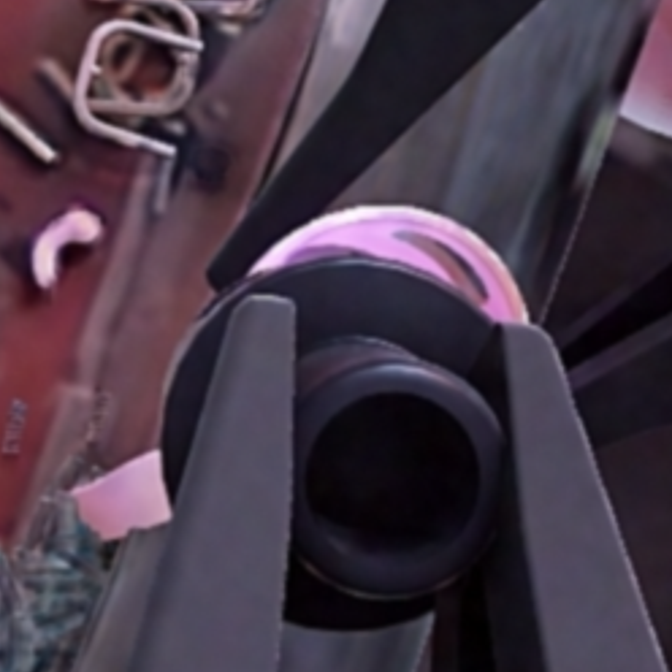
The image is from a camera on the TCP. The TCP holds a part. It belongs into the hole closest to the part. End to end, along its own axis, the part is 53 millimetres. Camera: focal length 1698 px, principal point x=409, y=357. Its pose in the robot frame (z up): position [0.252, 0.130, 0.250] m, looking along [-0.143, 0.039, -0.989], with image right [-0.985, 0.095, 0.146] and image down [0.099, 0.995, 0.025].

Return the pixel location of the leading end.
x=314, y=413

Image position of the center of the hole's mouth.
x=384, y=357

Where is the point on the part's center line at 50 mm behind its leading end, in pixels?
x=387, y=474

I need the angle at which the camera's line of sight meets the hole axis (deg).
8°

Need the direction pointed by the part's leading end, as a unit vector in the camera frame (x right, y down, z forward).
[-0.14, -0.04, 0.99]

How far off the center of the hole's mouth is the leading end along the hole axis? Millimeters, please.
Unclear from nearly end-on: about 16 to 34 mm. A look from the side would help.

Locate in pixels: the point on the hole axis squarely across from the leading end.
x=411, y=362

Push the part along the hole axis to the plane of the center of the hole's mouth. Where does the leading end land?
x=297, y=403

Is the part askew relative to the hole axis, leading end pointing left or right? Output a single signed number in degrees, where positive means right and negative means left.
0

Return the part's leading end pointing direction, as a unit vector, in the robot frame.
[0.00, -0.02, -1.00]

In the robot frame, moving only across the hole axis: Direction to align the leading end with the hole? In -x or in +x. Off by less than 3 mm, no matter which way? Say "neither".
-x

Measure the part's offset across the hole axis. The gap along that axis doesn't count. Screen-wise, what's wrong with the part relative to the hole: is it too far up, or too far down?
It's too far down on the screen.

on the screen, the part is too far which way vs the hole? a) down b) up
a

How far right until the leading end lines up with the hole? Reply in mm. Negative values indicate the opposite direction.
8.8

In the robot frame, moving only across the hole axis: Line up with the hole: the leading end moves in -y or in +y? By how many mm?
-y, 3.7 mm

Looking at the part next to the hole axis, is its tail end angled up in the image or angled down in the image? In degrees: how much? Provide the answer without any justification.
down, 1°

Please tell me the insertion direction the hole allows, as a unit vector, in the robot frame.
[0.00, 0.00, -1.00]
